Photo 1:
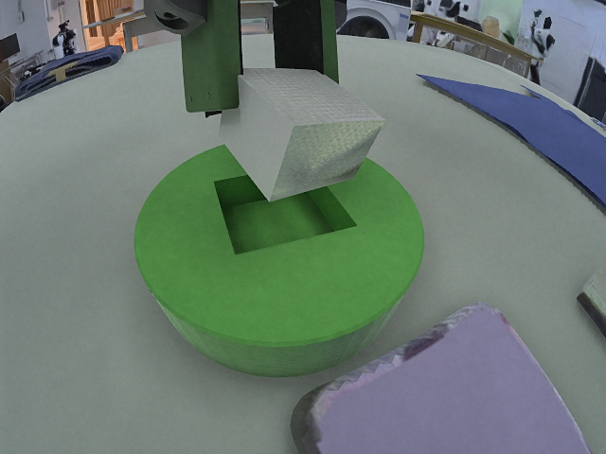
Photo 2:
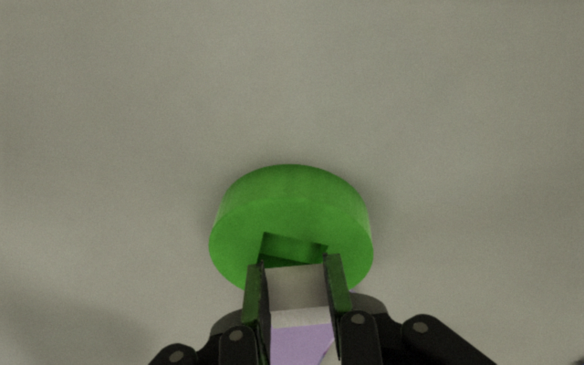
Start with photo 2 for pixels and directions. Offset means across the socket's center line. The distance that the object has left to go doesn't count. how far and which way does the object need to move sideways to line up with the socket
4 mm left

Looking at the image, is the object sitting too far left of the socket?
No

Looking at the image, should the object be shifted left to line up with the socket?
Yes

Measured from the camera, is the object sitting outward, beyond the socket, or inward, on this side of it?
Inward

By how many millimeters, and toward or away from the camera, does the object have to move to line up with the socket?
2 mm away from the camera.

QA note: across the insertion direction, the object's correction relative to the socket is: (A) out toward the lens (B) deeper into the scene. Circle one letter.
B

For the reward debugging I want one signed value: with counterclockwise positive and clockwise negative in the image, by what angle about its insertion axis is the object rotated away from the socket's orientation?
16°

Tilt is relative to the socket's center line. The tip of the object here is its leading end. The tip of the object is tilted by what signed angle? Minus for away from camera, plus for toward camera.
+13°

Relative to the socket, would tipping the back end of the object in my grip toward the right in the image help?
No

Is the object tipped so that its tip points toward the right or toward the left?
Its tip points toward the left.

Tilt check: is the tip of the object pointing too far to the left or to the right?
left

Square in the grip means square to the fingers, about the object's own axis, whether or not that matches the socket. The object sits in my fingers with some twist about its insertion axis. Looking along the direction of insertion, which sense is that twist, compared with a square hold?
Clockwise

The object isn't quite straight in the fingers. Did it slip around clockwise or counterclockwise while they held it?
It slipped around clockwise, 3 degrees.

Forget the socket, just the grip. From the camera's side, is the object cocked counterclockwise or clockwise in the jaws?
clockwise
